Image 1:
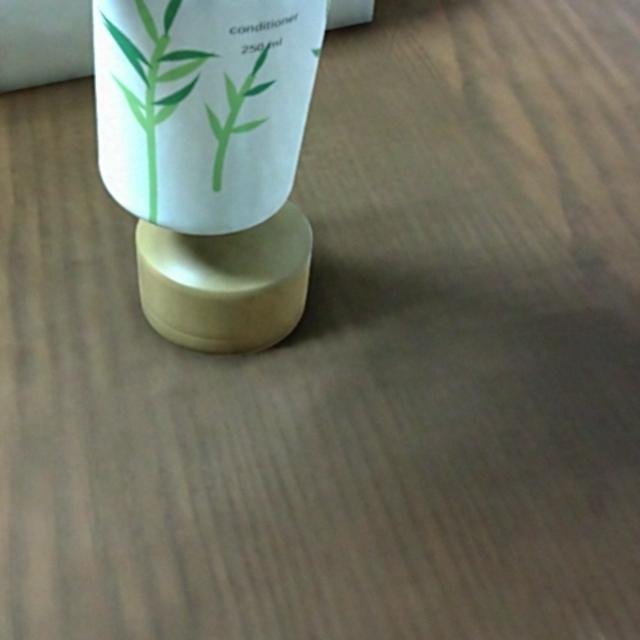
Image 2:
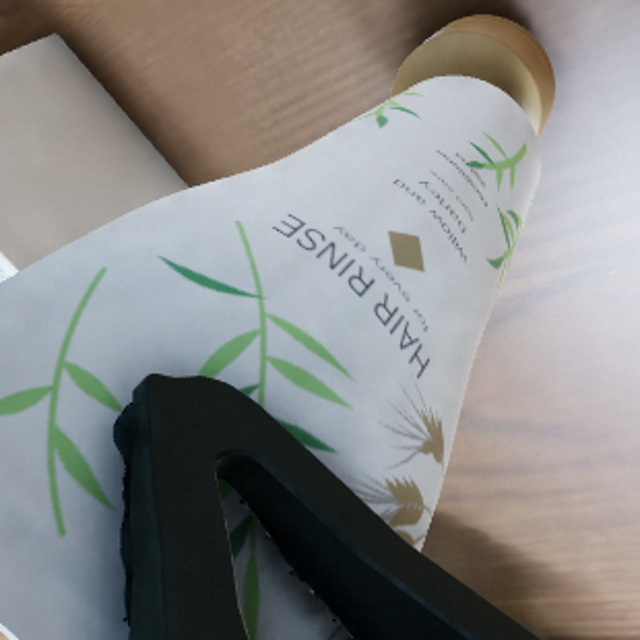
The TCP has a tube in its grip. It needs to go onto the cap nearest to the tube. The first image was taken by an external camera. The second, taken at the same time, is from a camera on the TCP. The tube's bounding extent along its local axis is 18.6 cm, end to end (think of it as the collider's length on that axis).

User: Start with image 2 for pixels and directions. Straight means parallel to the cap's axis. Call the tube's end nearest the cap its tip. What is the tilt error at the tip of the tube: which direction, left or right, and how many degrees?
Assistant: Left, 2.7°
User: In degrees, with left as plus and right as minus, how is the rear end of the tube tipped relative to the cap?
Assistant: -2.7°
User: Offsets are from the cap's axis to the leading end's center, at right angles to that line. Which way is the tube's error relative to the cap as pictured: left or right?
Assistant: Right
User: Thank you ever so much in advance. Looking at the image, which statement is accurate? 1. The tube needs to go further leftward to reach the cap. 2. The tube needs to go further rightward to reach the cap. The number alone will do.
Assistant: 1
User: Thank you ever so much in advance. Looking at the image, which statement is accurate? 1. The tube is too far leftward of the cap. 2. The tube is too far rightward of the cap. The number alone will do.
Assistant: 2
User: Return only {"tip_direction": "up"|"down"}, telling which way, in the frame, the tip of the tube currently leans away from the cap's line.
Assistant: {"tip_direction": "down"}
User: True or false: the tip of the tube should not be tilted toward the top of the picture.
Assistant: False
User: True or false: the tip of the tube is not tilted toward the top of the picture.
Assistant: True
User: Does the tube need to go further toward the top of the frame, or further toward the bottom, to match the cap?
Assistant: Further toward the top
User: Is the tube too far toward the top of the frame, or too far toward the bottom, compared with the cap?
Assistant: Too far toward the bottom
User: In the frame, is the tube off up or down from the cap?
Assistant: down
